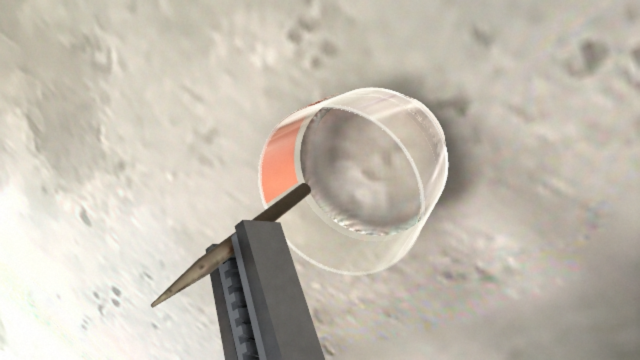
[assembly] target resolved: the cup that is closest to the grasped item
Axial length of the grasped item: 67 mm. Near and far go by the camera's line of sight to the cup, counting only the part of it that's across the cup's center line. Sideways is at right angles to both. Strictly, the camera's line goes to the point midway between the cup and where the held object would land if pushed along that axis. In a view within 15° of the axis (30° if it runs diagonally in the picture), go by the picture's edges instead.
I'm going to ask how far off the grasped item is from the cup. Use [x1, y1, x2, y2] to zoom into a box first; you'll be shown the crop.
[170, 20, 510, 360]
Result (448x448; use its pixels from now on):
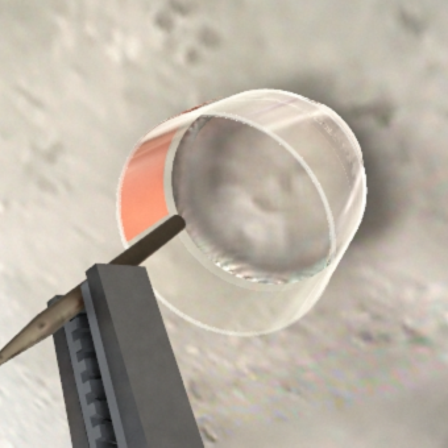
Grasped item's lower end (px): [178, 222]
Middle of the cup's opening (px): [215, 230]
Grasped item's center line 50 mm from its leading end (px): [47, 322]
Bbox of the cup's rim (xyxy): [119, 116, 329, 333]
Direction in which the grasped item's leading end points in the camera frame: [0.44, -0.34, 0.83]
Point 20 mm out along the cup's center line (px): [176, 264]
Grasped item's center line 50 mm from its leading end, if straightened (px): [45, 320]
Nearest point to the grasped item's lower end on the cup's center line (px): [213, 233]
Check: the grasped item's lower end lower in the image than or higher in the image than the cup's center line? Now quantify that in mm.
Higher, 7 mm
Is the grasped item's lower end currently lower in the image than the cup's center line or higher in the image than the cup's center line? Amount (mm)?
Higher, 7 mm
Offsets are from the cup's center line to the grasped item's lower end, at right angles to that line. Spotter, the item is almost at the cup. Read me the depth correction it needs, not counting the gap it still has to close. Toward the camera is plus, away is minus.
+6 mm
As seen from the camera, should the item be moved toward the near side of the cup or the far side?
near
